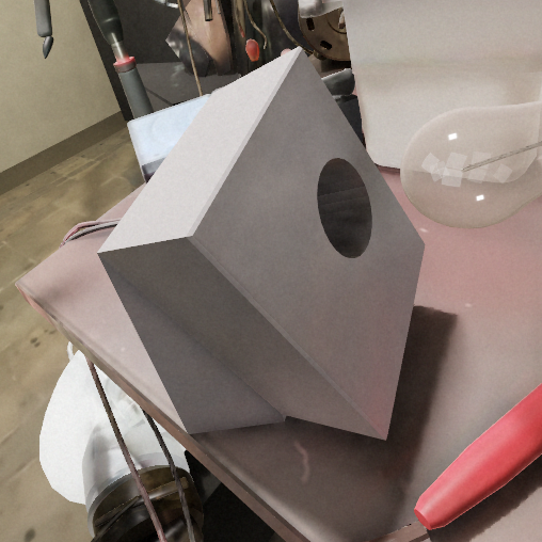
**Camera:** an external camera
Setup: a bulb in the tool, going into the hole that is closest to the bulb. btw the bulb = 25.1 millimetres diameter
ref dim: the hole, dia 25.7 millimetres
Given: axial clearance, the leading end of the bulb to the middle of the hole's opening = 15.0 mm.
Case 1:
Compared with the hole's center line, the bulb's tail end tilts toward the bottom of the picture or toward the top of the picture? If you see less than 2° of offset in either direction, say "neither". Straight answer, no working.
Up

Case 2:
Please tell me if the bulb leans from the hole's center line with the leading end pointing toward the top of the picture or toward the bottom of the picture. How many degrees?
7.6° down

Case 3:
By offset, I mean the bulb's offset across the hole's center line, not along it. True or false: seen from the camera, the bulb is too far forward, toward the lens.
False

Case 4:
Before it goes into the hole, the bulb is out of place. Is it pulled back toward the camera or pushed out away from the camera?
Pushed out

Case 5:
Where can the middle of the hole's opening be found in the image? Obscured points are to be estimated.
(346, 207)

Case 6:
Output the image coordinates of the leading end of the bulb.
(408, 188)

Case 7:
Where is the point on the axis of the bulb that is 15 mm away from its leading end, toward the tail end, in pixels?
(479, 164)

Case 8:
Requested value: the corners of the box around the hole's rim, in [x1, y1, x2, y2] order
[317, 158, 372, 258]

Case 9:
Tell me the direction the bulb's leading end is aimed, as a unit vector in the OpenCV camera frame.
[-0.60, 0.27, 0.75]

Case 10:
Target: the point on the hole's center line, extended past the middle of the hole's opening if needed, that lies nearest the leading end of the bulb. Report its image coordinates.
(406, 196)

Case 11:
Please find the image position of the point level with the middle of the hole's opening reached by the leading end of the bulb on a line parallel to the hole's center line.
(348, 199)
